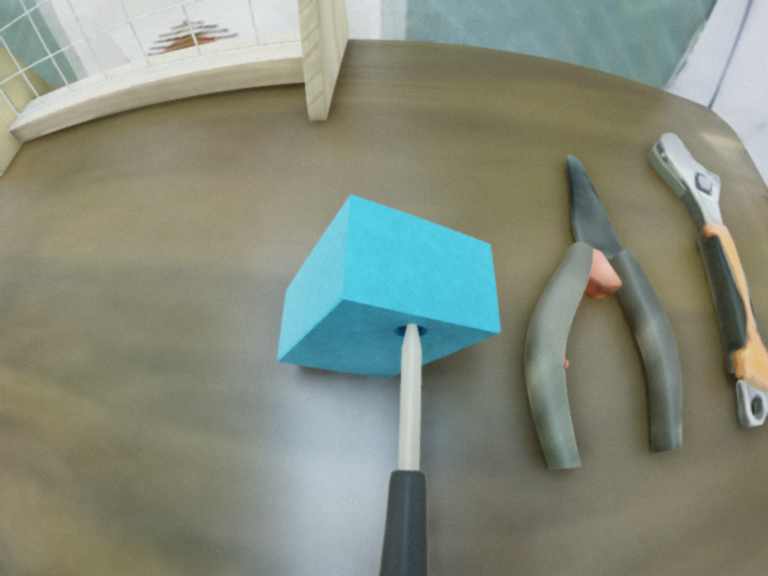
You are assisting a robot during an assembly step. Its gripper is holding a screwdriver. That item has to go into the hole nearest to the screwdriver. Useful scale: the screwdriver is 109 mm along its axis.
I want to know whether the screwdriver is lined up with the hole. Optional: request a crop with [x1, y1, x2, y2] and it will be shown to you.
[340, 270, 530, 460]
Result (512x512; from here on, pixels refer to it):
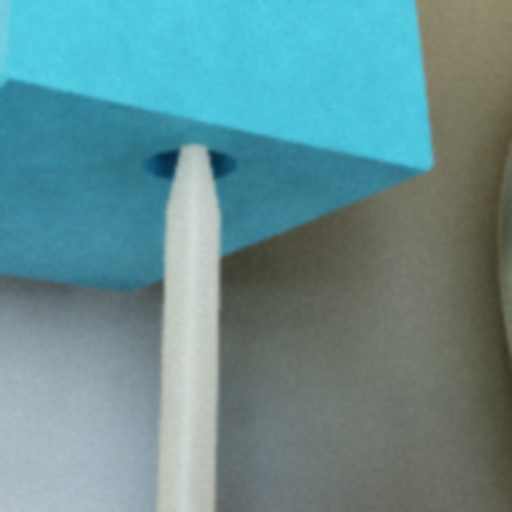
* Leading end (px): [194, 148]
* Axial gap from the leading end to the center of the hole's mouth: 1 mm
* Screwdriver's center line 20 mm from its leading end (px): [189, 372]
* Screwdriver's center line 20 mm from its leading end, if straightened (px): [194, 371]
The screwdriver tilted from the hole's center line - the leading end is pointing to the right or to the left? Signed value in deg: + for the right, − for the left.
1
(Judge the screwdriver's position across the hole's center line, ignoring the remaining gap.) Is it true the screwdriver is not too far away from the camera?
Yes
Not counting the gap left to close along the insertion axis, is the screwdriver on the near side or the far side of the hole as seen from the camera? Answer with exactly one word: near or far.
near
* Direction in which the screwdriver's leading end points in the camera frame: [0.04, -0.91, 0.41]
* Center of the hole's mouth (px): [190, 165]
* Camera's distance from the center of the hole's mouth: 9.8 cm
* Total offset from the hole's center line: 7 mm
